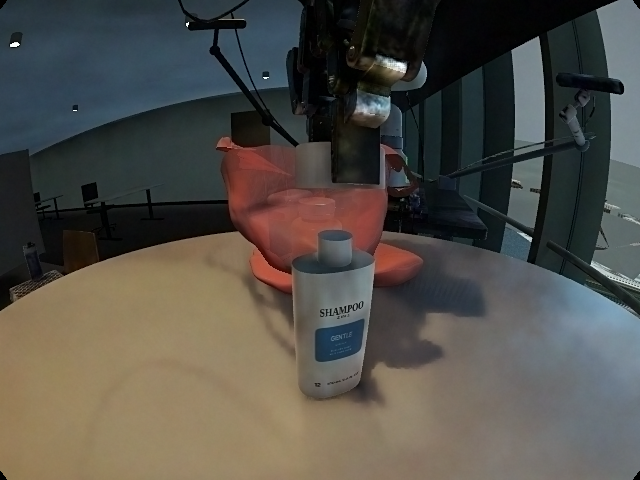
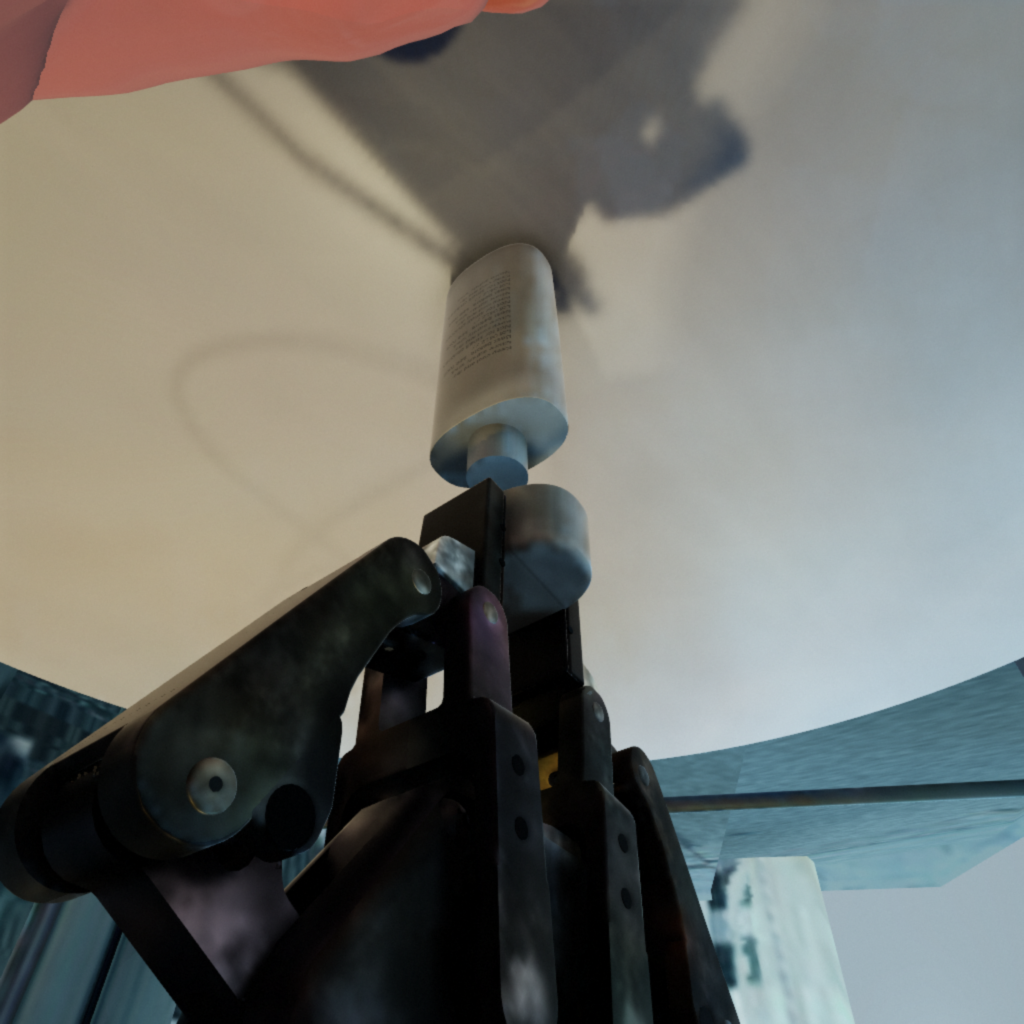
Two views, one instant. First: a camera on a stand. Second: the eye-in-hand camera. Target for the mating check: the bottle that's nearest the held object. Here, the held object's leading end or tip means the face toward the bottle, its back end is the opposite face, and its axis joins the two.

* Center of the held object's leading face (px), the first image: (341, 188)
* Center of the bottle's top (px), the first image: (335, 234)
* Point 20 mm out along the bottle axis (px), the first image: (336, 196)
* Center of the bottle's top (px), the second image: (497, 478)
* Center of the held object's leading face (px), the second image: (505, 538)
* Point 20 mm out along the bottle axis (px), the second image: (497, 531)
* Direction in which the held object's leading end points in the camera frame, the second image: [0.04, -0.64, 0.77]
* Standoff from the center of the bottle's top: 24.0 mm
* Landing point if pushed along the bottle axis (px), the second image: (504, 473)
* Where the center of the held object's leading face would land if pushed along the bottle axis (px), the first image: (339, 234)

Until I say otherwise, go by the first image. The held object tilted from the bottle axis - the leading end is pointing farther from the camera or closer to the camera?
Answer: Closer

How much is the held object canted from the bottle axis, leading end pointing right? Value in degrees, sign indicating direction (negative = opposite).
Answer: +1

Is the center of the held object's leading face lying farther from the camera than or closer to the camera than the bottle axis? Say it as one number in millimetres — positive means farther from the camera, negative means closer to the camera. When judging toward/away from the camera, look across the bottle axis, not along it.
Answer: +1.5
